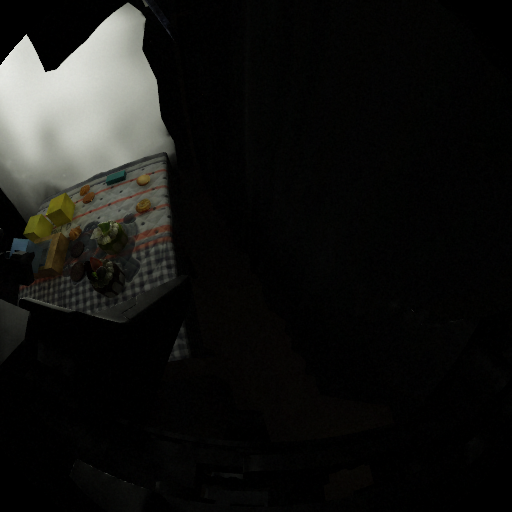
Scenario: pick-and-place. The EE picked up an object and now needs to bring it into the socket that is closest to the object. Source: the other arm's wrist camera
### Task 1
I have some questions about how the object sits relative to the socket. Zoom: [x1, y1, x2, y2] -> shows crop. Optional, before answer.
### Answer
[0, 200, 100, 300]
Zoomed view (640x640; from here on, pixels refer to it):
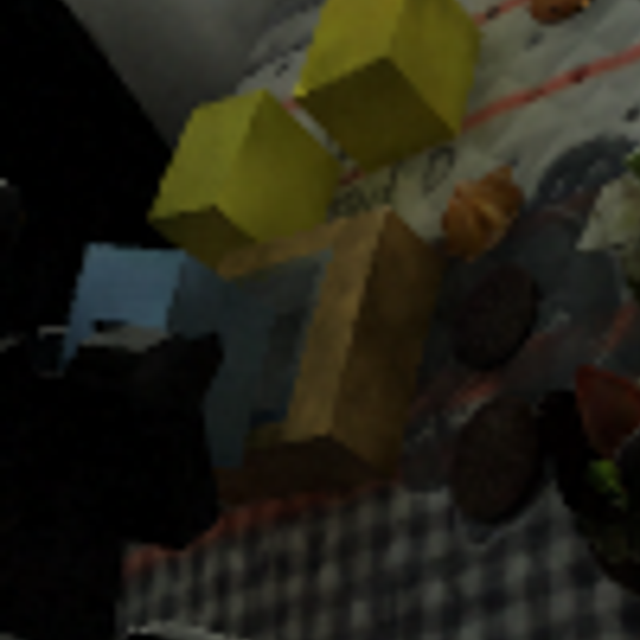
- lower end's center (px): (206, 384)
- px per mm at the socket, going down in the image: 2.5
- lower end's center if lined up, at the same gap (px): (230, 325)
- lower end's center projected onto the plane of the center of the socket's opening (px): (231, 402)
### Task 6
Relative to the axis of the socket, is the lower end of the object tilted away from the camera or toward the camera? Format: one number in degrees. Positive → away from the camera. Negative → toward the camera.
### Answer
+14
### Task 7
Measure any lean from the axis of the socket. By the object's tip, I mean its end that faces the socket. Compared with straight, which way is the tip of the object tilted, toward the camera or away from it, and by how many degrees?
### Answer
Away from the camera, 14°
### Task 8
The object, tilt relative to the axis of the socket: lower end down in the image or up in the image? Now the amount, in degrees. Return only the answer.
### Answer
up, 5 degrees
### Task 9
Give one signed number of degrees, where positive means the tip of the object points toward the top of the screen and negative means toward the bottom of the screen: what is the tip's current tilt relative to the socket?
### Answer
5
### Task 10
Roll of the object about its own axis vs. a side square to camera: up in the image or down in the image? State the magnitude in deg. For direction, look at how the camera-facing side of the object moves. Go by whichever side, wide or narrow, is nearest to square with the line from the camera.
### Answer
up, 14 degrees
